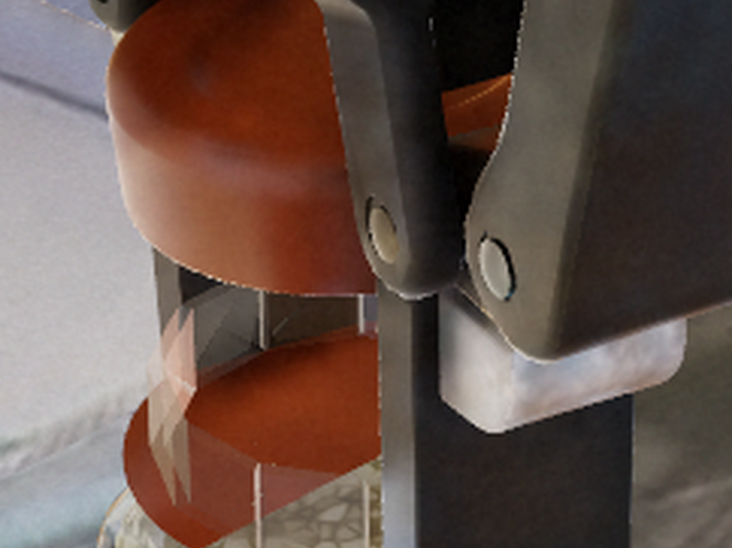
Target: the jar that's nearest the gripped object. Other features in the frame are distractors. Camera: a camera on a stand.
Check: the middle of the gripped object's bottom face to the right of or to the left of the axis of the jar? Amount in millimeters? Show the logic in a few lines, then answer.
Leading end at x=377, y=165, jar at x=362, y=361
Gap along the axis ≈ 19.9 mm
Pushed straight on, it lands at x=377, y=351
Its miss has a component of 15.0 px to the right
Scale that way ≈ 10.99 px/mm
Offset = 15.0 / 10.99 = 1.4 mm
So: 1.4 mm right
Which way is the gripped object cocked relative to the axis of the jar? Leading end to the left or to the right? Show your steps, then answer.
Leading end at x=377, y=165
10 mm back along its center line: x=364, y=65
If it were straight, that would be at x=376, y=65
The difference has a component of 12.2 px to the left
At about 11.59 px/mm, that's 12.2 / 11.59 = 1.1 mm
Its upper end leans asin(1.1 / 10) = 6° that way, so its leading end points to the right
So: Right
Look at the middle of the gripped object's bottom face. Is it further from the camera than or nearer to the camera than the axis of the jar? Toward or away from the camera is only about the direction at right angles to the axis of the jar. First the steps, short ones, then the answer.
Leading end at x=377, y=165, jar at x=362, y=361
Gap along the axis ≈ 19.9 mm
Pushed straight on, it lands at x=377, y=351
Its miss has a component of 10.0 px further from the camera
Scale that way ≈ 6.05 px/mm
Offset = 10.0 / 6.05 = 1.7 mm
So: Further
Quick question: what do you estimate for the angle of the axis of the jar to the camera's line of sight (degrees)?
56
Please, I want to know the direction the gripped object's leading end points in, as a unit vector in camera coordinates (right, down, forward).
[0.04, 0.83, 0.56]
